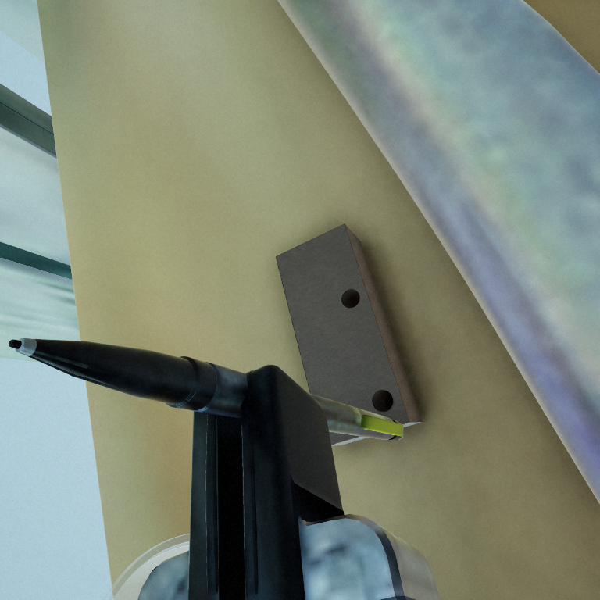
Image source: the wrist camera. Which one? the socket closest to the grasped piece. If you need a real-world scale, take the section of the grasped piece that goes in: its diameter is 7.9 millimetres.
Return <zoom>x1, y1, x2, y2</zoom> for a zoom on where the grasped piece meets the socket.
<zoom>350, 370, 480, 500</zoom>
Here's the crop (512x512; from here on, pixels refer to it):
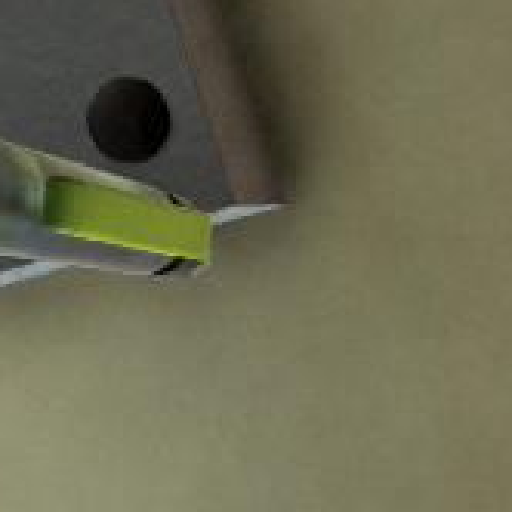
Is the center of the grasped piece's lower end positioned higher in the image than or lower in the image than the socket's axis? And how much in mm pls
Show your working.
Leading end at (186, 240), socket at (128, 120)
Gap along the axis ≈ 8.5 mm
Pushed straight in, it lands at (207, 238)
Its miss has a component of 118.9 px toward the bottom of the picture
Scale that way ≈ 9.98 px/mm
Offset = 118.9 / 9.98 = 11.9 mm
Final answer: lower, 11.9 mm
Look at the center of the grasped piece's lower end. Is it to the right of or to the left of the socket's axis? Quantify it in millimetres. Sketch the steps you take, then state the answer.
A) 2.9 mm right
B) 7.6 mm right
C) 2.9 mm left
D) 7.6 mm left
Leading end at (186, 240), socket at (128, 120)
Gap along the axis ≈ 8.5 mm
Pushed straight in, it lands at (207, 238)
Its miss has a component of 72.7 px to the right
Scale that way ≈ 9.51 px/mm
Offset = 72.7 / 9.51 = 7.6 mm
Final answer: B
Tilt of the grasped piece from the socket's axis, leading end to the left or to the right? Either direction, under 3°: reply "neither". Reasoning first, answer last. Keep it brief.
Leading end at (186, 240)
30 mm back along its center line: (90, 218)
If it were straight, that would be at (95, 249)
The difference has a component of 3.4 px to the left
At about 11.68 px/mm, that's 3.4 / 11.68 = 0.3 mm
Its rear end leans asin(0.3 / 30) = 1° that way, so its leading end points to the right
Final answer: neither
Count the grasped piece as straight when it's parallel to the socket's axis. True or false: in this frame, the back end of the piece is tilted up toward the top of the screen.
True
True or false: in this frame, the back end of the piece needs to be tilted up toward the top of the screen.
False
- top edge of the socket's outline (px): (126, 76)
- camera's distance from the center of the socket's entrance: 19.0 cm
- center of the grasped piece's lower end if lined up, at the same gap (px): (104, 117)
